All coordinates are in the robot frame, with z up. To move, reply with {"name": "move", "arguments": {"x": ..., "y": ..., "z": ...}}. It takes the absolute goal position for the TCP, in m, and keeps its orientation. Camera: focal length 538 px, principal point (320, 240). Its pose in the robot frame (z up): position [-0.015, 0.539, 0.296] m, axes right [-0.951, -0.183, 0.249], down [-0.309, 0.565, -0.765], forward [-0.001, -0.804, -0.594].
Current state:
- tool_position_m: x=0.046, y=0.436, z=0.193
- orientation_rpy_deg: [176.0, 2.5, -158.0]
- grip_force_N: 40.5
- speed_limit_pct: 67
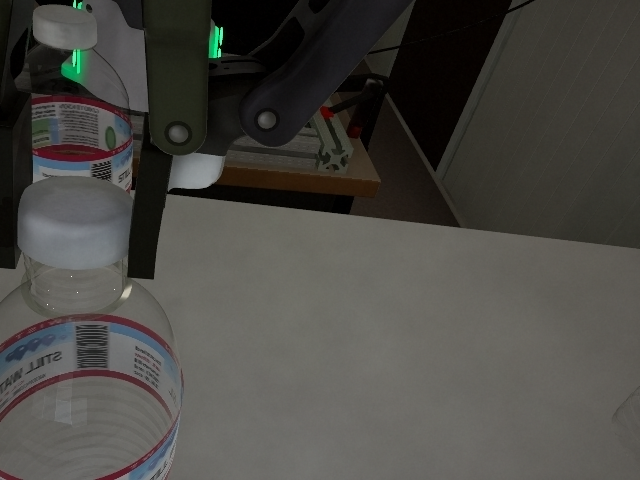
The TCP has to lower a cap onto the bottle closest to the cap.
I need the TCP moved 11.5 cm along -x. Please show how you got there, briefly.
Now at x=0.046, y=0.436, z=0.193
Move by x=-0.115, y=0.000, z=0.000
x: 0.046 - 0.115 = -0.069
y: 0.436 + 0.000 = 0.436
z: 0.193 + 0.000 = 0.193
=> {"name": "move", "arguments": {"x": -0.069, "y": 0.436, "z": 0.193}}
